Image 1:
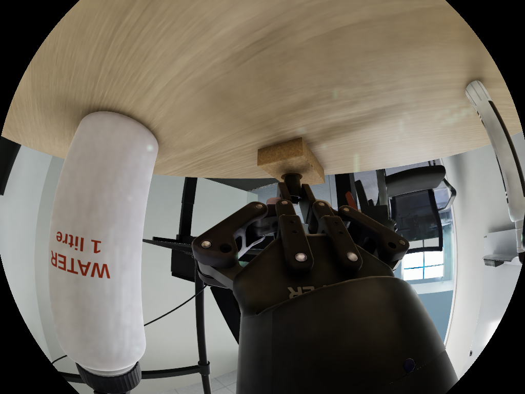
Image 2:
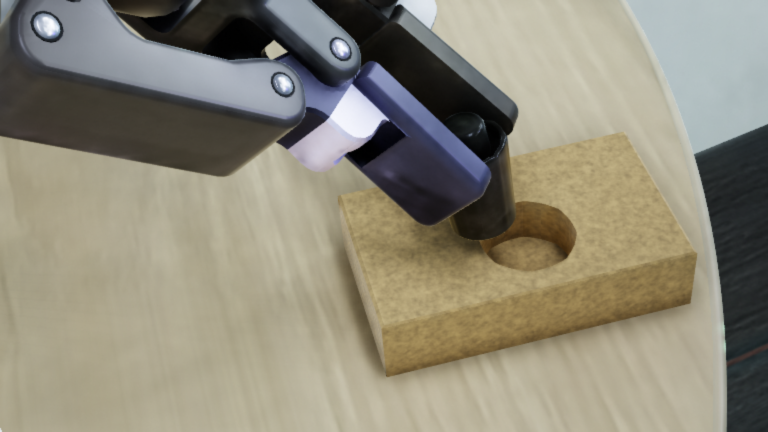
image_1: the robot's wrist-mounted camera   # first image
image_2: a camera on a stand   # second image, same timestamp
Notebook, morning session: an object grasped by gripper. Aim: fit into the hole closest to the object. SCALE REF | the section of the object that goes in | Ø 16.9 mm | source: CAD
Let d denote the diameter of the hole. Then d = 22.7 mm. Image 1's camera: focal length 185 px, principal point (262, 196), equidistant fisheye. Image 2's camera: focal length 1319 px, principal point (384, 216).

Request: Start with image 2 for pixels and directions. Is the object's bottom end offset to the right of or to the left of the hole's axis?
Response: Left
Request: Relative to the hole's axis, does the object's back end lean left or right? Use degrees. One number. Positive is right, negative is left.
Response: -9
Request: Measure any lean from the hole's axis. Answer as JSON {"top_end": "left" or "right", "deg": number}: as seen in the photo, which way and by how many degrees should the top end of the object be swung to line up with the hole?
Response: {"top_end": "right", "deg": 9}
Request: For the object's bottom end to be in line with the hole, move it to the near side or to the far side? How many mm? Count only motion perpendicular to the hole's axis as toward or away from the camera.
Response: Near side, 0.9 mm
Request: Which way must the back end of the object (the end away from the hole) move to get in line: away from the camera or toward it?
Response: Toward it
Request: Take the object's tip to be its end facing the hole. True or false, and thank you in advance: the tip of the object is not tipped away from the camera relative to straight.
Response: True
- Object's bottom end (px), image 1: (291, 178)
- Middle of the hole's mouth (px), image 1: (291, 177)
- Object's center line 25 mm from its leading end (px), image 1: (292, 201)
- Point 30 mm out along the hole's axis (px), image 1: (292, 205)
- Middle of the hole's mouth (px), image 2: (527, 235)
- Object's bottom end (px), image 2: (483, 217)
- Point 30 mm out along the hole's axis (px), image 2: (528, 140)
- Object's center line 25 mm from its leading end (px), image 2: (464, 136)
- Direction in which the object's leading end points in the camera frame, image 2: [0.22, 0.72, 0.66]
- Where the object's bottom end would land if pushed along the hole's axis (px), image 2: (483, 232)
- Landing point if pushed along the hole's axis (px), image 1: (291, 173)
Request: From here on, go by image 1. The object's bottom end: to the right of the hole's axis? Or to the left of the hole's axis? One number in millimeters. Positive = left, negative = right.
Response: 0.0
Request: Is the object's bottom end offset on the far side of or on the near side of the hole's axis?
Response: Near side
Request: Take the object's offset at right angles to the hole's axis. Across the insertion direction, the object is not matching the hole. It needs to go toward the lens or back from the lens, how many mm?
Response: Back from the lens, 10.3 mm.
